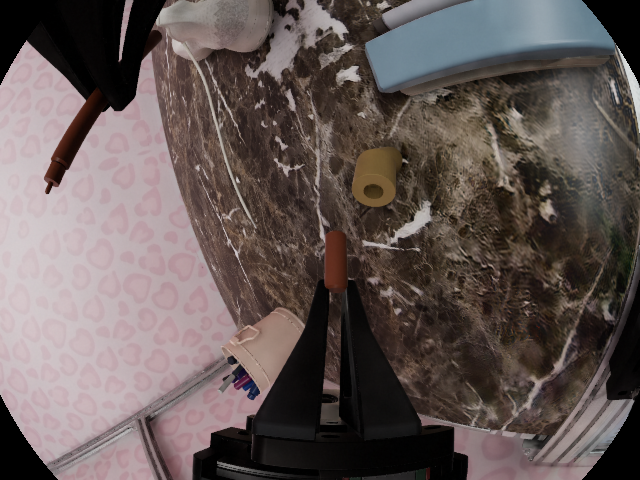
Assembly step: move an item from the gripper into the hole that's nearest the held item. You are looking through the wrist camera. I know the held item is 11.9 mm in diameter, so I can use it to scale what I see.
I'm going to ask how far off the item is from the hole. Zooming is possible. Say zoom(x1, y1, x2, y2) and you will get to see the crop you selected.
zoom(250, 150, 420, 320)
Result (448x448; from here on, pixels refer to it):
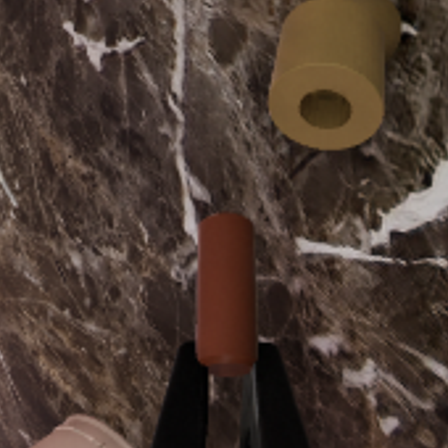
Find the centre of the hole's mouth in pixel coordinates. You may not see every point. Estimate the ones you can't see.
(325, 109)
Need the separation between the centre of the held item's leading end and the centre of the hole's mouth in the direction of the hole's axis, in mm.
35.2
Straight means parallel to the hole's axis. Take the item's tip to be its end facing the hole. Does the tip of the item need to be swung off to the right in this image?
Yes.
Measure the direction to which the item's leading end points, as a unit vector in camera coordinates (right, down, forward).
[0.02, -0.88, 0.47]
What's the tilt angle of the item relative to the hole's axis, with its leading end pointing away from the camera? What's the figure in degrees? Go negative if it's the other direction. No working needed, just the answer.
-6
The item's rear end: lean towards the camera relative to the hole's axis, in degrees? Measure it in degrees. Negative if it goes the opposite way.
-6
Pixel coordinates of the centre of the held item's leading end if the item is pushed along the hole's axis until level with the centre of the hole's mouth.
(252, 109)
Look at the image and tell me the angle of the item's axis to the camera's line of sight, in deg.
61
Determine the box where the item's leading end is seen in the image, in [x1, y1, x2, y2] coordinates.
[198, 208, 254, 236]
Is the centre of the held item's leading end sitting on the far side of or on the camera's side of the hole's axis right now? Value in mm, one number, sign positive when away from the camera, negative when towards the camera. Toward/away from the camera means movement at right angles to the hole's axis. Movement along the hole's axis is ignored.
4.1
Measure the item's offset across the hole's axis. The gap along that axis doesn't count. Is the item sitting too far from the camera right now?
Yes
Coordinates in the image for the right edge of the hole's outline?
(351, 114)
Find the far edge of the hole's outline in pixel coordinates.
(321, 128)
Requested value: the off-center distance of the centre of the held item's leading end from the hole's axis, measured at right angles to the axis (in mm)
18.0
